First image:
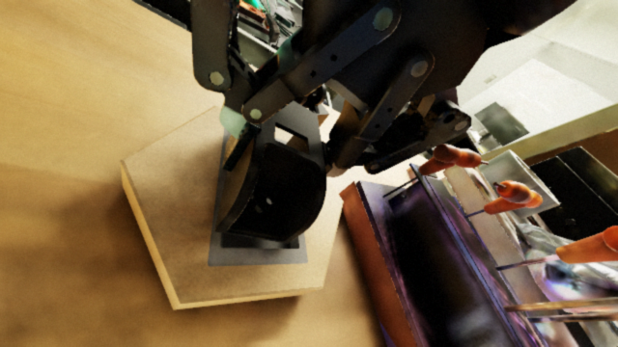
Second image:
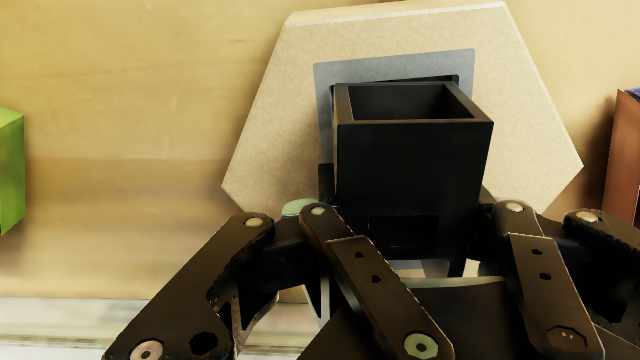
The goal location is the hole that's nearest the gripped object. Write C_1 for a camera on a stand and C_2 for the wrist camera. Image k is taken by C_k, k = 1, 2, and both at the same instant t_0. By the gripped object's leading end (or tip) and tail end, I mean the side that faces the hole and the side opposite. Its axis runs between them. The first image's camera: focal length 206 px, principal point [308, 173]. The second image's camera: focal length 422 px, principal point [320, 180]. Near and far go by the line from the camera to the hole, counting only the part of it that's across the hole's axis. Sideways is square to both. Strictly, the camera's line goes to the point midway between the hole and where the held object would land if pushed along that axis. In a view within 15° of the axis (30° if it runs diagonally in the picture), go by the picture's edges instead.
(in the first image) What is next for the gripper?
Swing the gripped object's tail end 3° left and 3° towards the camera, pivoting on its leading end. Turn it 5° counterclockwise, as seen from its tail end. Shift the gripped object 0.004 m right. Then guide it straight in.
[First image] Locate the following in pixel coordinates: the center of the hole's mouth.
[262, 186]
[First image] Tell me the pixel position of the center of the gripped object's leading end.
[260, 180]
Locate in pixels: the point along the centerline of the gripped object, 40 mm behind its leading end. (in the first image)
[291, 145]
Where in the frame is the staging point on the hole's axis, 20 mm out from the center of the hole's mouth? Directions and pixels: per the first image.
[275, 170]
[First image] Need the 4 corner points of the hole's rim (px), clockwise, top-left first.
[231, 132], [288, 149], [299, 249], [220, 247]
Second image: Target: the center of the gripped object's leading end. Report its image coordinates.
[386, 177]
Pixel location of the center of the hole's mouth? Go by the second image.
[394, 177]
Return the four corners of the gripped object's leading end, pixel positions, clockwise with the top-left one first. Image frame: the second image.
[333, 82], [454, 80], [428, 253], [332, 254]
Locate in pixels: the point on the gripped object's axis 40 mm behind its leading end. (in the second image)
[403, 234]
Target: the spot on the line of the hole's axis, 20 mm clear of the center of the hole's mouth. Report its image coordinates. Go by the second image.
[398, 203]
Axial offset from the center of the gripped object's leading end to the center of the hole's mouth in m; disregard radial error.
0.003 m
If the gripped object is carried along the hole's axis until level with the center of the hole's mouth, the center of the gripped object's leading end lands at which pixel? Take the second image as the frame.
[386, 173]
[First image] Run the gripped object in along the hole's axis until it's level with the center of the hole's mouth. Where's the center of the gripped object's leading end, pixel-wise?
[258, 182]
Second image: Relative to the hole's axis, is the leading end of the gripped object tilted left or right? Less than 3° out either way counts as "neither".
left
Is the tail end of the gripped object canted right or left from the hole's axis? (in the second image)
right
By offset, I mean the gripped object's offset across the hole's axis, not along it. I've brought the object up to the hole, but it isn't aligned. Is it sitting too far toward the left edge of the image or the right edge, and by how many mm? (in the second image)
The left edge, 3 mm
